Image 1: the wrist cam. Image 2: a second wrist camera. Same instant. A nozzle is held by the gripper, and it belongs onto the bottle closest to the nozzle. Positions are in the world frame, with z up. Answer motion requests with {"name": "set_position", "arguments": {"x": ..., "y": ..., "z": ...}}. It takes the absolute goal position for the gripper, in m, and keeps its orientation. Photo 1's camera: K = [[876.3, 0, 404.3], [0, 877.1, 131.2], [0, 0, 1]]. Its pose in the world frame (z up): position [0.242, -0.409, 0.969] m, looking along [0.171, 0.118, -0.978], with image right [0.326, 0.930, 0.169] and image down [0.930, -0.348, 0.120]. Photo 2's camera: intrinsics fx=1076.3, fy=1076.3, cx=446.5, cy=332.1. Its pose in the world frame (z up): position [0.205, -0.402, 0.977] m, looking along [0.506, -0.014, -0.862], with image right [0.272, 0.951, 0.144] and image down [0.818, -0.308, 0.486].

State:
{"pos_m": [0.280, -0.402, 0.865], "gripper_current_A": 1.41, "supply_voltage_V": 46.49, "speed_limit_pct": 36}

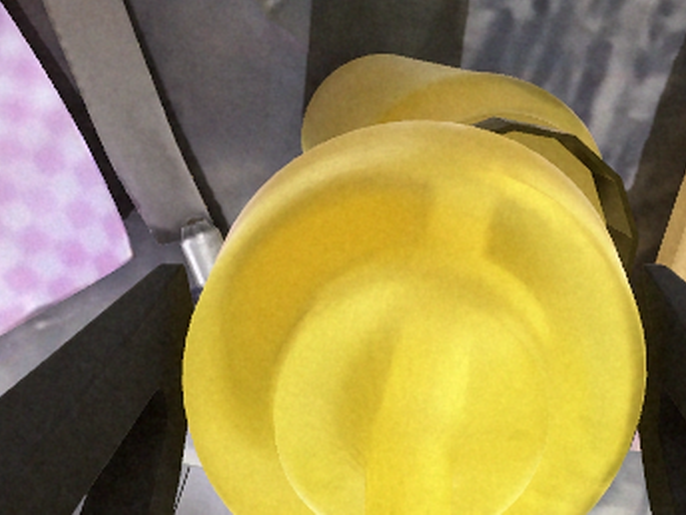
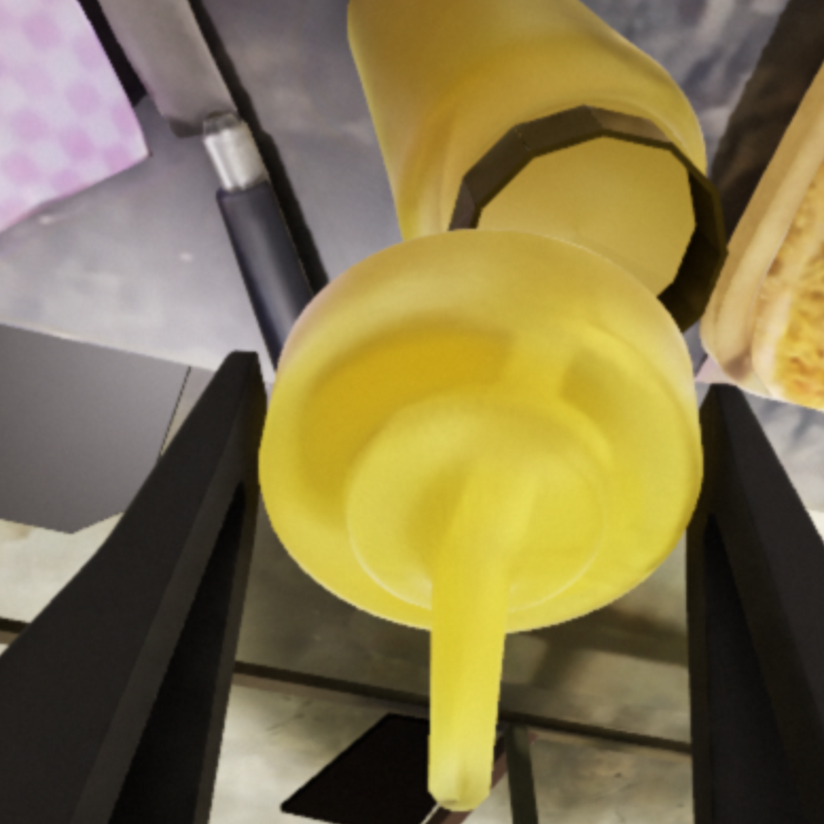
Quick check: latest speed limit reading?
36%
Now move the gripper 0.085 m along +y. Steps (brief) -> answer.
Now at [0.280, -0.402, 0.865]
Move by [0.000, 0.085, 0.000]
x: 0.280 + 0.000 = 0.280
y: -0.402 + 0.085 = -0.317
z: 0.865 + 0.000 = 0.865
Final answer: {"name": "set_position", "arguments": {"x": 0.280, "y": -0.317, "z": 0.865}}
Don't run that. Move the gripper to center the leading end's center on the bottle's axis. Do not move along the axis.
{"name": "set_position", "arguments": {"x": 0.295, "y": -0.375, "z": 0.865}}
